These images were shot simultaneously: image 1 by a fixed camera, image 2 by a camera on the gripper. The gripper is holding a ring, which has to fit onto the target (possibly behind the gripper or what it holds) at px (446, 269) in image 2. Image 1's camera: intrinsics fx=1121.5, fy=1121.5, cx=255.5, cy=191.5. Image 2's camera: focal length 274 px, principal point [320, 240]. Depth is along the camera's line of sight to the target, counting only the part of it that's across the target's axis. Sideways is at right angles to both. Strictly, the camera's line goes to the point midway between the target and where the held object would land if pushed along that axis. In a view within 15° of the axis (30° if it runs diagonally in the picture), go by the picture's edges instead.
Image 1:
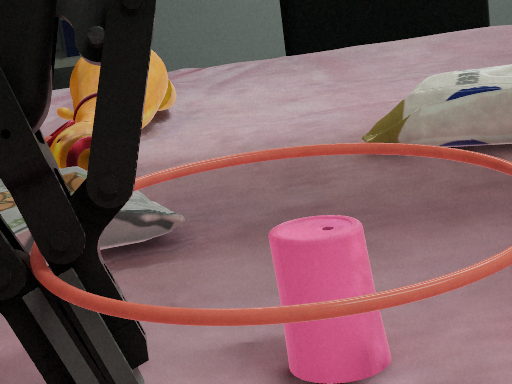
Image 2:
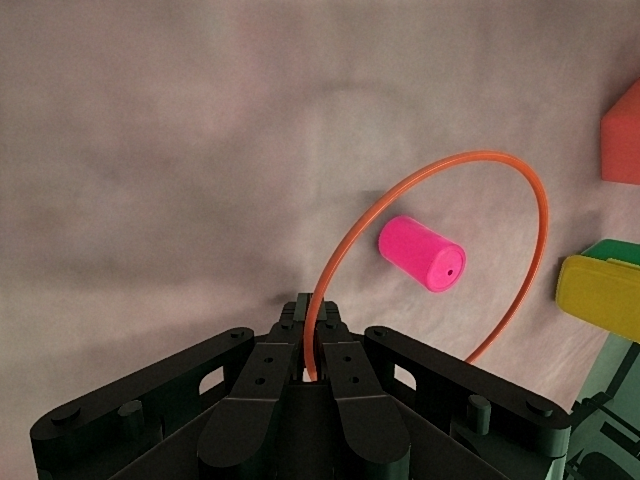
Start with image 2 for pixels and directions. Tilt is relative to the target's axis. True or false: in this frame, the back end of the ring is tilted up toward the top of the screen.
False
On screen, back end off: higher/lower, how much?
Lower, 3°
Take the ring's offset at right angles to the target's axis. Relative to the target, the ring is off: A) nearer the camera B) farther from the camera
A
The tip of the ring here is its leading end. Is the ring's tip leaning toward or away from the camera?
It's leaning toward the camera.
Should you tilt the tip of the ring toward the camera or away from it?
away
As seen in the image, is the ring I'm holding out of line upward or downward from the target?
downward
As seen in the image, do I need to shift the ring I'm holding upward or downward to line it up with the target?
upward
